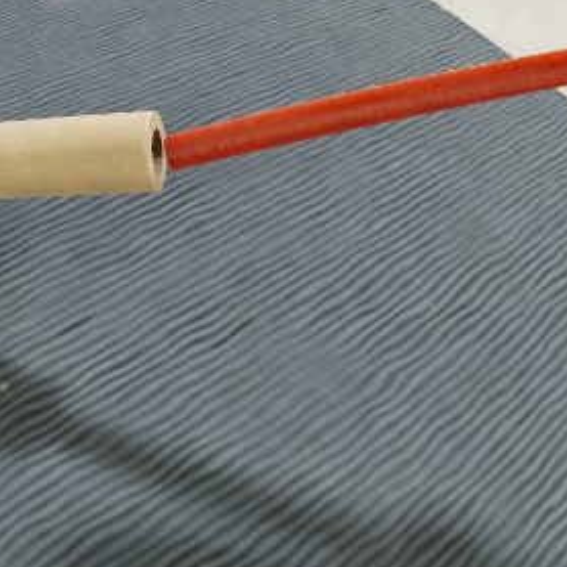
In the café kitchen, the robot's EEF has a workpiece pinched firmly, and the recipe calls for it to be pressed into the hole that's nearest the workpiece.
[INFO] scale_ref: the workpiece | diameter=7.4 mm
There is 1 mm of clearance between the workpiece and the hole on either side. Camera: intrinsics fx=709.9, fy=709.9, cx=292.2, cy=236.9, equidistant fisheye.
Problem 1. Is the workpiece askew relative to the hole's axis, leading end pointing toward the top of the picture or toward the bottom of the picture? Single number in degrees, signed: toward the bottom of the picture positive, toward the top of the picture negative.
11
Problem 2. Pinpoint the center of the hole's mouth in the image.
(157, 151)
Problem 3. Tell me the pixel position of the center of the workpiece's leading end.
(169, 153)
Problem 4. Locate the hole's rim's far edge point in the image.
(162, 151)
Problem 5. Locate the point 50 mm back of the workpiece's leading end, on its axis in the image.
(414, 97)
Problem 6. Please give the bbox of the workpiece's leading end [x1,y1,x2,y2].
[163, 135, 176, 171]
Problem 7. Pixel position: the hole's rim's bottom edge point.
(158, 174)
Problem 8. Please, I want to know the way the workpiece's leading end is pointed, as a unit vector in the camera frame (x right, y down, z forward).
[-0.97, 0.21, 0.13]
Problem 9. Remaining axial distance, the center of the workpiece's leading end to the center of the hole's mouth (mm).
2.6 mm
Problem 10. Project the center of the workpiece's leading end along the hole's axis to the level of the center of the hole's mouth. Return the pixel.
(157, 154)
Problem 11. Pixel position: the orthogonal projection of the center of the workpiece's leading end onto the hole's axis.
(169, 150)
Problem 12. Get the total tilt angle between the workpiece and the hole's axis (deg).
11°
